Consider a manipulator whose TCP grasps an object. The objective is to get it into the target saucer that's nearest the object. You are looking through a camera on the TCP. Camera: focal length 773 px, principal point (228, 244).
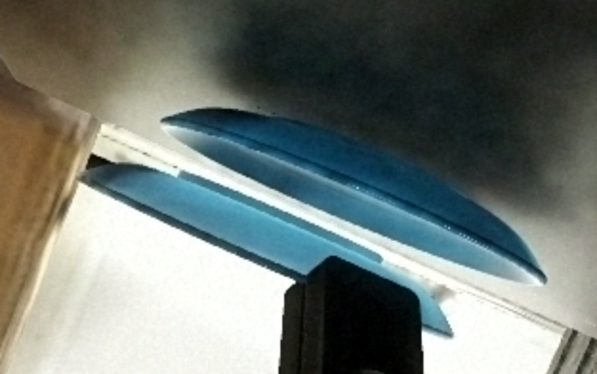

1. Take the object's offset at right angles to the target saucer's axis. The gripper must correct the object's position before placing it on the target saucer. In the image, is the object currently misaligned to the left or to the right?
To the left
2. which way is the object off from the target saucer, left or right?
left
